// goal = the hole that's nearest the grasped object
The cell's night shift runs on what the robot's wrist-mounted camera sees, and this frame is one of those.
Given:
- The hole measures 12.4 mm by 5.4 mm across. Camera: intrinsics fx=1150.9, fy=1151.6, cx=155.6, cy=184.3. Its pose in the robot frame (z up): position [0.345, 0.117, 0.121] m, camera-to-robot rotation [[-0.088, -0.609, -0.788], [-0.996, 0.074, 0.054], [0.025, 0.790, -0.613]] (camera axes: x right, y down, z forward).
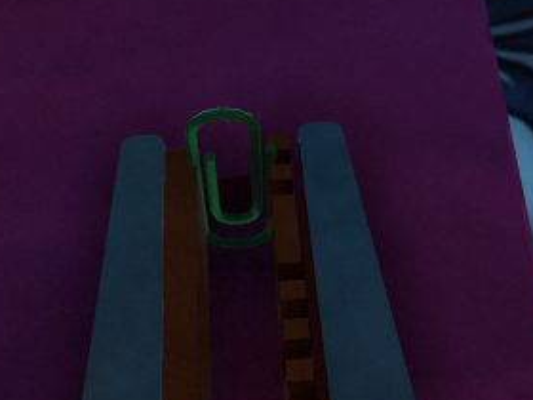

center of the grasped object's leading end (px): (239, 245)
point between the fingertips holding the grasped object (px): (235, 194)
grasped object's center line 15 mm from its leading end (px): (234, 184)
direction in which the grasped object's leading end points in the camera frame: [0.09, 0.44, 0.89]
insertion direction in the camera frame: [0.10, 0.43, 0.90]
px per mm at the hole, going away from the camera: 8.2
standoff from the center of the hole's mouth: 1.4 mm
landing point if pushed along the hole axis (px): (239, 250)
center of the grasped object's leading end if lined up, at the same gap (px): (212, 195)
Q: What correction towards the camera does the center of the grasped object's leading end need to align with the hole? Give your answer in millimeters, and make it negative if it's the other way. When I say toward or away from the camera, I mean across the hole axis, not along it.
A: -6.3
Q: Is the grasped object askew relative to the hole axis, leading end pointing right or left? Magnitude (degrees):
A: 1 degree left
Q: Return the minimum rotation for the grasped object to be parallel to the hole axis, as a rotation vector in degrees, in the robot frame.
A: [0, -1, 1]
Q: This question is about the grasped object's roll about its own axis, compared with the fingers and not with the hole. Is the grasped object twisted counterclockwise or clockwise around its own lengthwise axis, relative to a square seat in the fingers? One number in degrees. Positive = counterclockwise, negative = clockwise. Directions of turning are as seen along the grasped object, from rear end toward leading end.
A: -1
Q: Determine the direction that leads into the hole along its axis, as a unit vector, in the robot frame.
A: [-0.98, -0.02, -0.21]
